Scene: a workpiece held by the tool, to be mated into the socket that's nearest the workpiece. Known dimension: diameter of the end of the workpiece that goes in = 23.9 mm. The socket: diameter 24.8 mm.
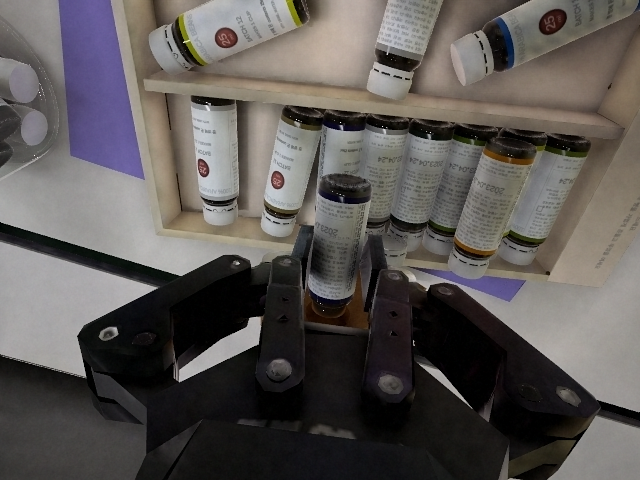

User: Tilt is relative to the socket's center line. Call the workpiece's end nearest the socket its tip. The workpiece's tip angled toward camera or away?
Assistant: toward

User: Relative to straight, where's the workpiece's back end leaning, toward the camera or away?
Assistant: It's leaning away from the camera.

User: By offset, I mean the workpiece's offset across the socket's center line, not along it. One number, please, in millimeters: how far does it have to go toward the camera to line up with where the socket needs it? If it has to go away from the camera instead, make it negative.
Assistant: -3.7 mm
